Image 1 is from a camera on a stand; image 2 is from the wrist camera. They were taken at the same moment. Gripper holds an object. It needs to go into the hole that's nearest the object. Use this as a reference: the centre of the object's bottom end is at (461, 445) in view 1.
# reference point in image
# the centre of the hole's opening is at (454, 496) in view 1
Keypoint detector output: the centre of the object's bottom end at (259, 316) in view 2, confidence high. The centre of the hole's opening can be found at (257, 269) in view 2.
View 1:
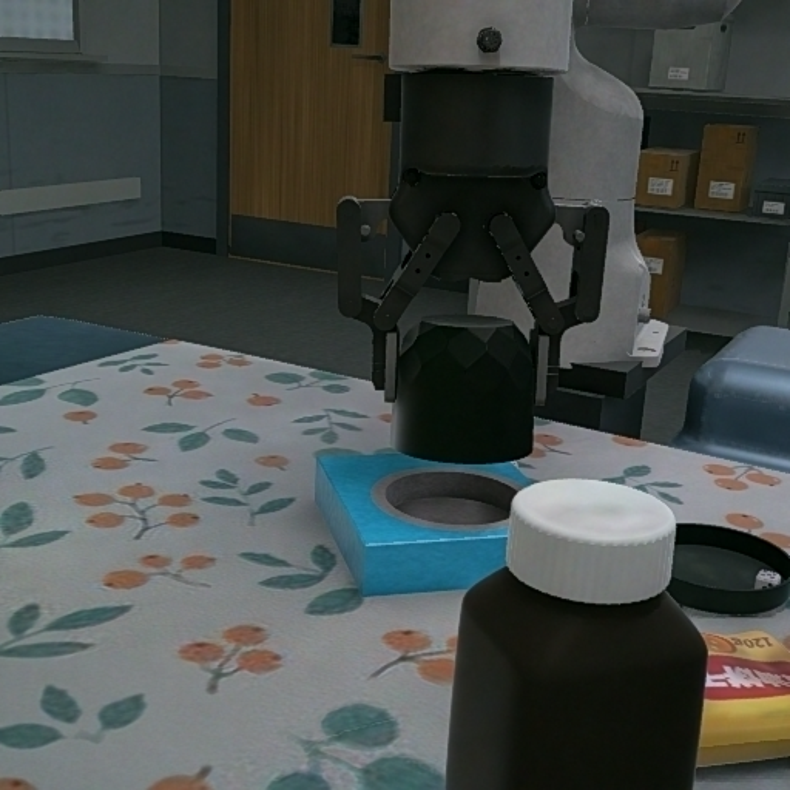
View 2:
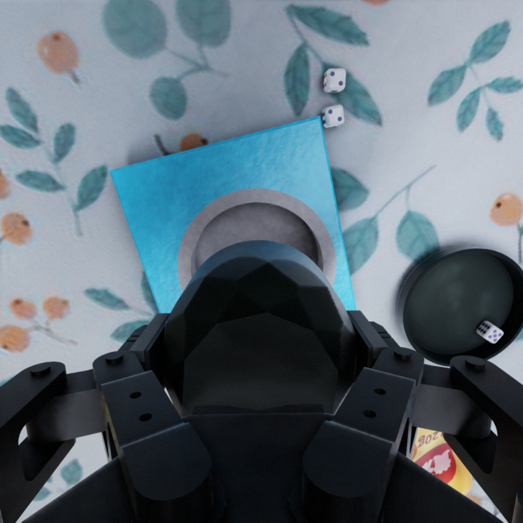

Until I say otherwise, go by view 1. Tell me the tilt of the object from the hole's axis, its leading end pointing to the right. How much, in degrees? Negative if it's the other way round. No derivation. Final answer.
1
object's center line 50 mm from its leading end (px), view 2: (259, 363)
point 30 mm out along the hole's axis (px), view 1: (457, 445)
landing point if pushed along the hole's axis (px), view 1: (456, 506)
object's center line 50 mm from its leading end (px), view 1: (465, 352)
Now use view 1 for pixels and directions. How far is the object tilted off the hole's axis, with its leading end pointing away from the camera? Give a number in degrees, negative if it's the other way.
-5
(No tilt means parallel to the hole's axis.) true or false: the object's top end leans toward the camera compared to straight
false
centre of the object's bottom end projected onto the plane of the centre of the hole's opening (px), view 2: (257, 291)
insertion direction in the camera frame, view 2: [-0.03, -0.27, 0.96]
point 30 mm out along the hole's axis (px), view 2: (258, 286)
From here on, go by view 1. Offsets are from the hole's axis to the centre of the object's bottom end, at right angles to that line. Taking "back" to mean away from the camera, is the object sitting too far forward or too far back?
too far forward
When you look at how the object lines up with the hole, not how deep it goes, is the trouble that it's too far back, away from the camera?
No
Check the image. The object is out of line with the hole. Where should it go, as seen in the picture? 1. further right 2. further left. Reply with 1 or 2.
2
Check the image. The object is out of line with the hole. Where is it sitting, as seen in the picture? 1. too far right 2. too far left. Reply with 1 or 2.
1
